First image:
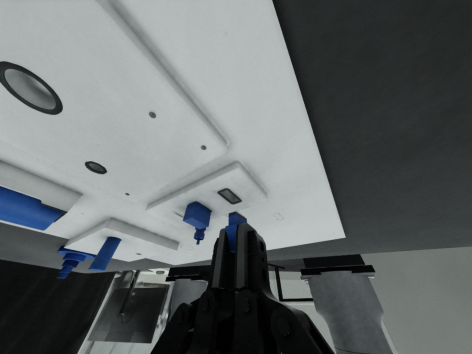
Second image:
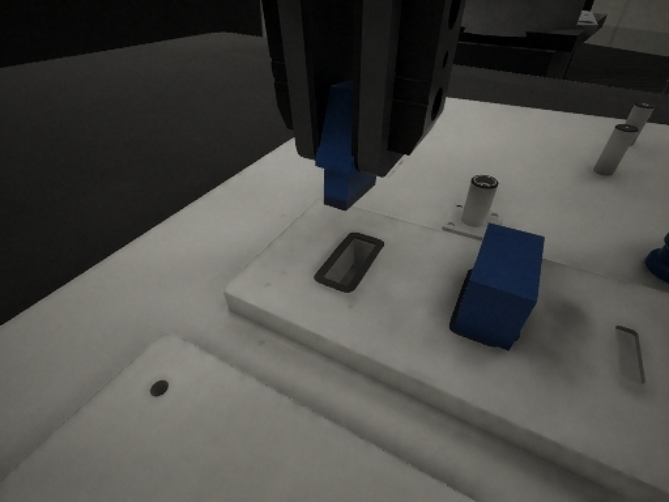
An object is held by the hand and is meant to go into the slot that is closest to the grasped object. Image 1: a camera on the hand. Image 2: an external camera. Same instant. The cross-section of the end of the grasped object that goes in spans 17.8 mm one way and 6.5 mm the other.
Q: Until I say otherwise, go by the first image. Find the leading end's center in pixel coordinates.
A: [238, 216]

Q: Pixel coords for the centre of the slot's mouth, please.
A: [230, 196]

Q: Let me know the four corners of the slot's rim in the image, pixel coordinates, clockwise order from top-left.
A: [219, 192], [226, 189], [239, 200], [232, 203]

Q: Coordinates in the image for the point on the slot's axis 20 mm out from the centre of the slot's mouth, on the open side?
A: [228, 218]

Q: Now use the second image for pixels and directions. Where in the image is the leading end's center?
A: [350, 193]

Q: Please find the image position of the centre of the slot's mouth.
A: [351, 259]

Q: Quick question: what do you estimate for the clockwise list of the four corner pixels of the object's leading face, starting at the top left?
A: [323, 204], [355, 178], [375, 184], [345, 211]

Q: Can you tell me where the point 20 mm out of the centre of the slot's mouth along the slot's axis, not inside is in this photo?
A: [351, 197]

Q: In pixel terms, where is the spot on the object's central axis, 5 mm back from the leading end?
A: [352, 176]

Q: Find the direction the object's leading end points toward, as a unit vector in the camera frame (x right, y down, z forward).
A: [-0.04, 0.80, 0.60]

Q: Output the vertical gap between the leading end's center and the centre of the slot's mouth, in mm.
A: 16.1 mm

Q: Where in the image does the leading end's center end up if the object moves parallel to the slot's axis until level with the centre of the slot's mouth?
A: [350, 240]

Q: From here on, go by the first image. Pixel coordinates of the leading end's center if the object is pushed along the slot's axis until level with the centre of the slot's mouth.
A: [238, 199]

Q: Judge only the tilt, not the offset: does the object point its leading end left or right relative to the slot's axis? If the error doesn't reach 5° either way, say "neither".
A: neither

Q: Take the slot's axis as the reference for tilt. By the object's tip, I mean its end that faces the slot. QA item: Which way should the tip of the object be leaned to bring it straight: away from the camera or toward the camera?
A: The tip should be leaned 5° away from the camera.

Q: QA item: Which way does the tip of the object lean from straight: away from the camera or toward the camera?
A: The tip leans 5° toward the camera.

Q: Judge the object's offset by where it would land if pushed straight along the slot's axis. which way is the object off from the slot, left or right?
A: right

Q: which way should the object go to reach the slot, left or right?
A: left

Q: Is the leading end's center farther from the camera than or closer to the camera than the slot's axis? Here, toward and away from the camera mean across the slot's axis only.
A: farther

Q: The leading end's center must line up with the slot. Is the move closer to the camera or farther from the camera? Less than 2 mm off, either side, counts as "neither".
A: closer

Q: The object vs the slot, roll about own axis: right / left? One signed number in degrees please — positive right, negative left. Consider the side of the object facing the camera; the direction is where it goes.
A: 1

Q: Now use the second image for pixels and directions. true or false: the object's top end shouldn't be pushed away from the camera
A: true

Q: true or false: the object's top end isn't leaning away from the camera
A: false
